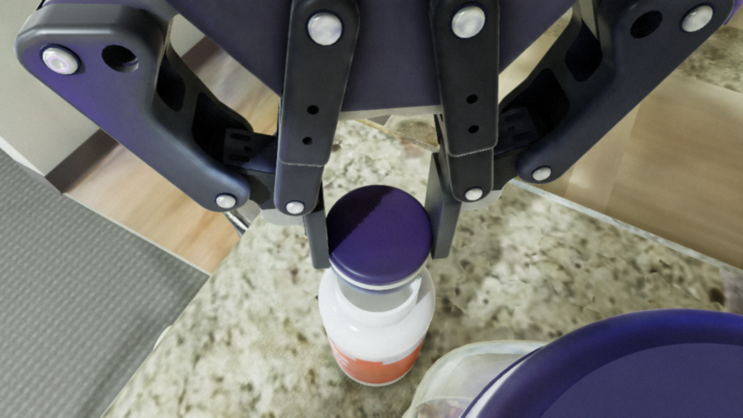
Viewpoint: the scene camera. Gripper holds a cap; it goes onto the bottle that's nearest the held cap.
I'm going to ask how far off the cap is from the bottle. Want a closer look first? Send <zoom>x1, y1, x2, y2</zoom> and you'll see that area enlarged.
<zoom>290, 170, 480, 360</zoom>
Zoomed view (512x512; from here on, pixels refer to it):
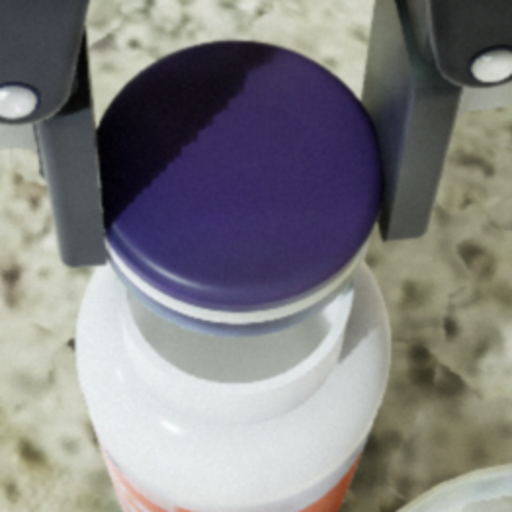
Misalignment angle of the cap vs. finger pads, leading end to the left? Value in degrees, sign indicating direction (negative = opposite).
0
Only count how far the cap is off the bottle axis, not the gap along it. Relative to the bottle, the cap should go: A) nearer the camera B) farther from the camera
A
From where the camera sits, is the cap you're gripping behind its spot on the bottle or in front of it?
Behind
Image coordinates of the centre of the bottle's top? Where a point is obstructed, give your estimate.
(234, 277)
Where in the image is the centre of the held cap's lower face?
(234, 206)
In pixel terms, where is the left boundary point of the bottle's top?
(114, 275)
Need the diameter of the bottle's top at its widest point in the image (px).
239 px
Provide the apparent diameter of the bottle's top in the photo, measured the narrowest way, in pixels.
222 px
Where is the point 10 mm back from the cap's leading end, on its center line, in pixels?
(236, 174)
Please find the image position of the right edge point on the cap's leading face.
(372, 210)
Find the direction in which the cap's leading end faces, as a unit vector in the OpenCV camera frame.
[-0.02, 0.51, 0.86]
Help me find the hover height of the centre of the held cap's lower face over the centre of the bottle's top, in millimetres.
3.3 mm
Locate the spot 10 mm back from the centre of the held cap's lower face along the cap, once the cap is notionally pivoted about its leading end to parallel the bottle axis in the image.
(235, 173)
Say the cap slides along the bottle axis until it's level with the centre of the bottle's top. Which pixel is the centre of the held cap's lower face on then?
(234, 216)
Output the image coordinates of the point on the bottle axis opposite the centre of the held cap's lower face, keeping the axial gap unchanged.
(234, 268)
